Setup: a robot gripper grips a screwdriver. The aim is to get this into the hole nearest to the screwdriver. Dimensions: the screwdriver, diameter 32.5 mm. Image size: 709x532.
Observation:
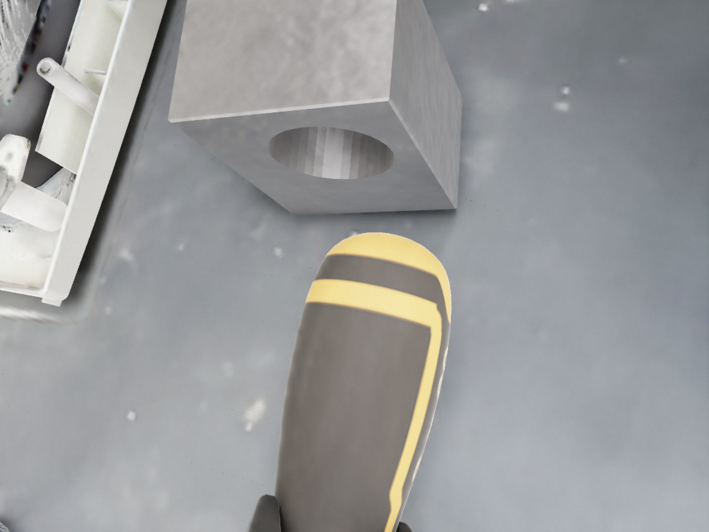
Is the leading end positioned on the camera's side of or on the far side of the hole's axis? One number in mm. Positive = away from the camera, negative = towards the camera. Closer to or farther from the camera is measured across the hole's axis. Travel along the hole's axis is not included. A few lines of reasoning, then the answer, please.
Leading end at [394, 238], hole at [331, 155]
Gap along the axis ≈ 28.5 mm
Pushed straight in, it lands at [402, 120]
Its miss has a component of 40.5 px towards the camera
Scale that way ≈ 1.69 px/mm
Offset = 40.5 / 1.69 = 24.0 mm
So: -24.0

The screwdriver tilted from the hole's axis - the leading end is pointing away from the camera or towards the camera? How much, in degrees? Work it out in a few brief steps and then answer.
If it were straight, the screwdriver would be seen about 74° from end-on
It's seen about 76° from end-on
Its rear end leans 76 - 74 = 2° away from the camera, so its leading end points towards the camera
So: 2° towards

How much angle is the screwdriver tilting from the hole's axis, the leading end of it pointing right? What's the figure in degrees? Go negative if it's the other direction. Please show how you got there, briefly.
Leading end at [394, 238]
50 mm back along its center line: [341, 465]
If it were straight, that would be at [377, 472]
The difference has a component of 36.1 px left
At about 4.86 px/mm, that's 36.1 / 4.86 = 7.4 mm
Its rear end leans asin(7.4 / 50) = 9° that way, so its leading end points right
So: +9

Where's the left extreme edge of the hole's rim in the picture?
[267, 149]

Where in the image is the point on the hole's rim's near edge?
[330, 127]

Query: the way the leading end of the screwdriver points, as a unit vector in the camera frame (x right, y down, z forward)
[0.23, -0.95, 0.19]

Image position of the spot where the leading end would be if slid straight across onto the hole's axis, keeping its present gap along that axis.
[321, 258]
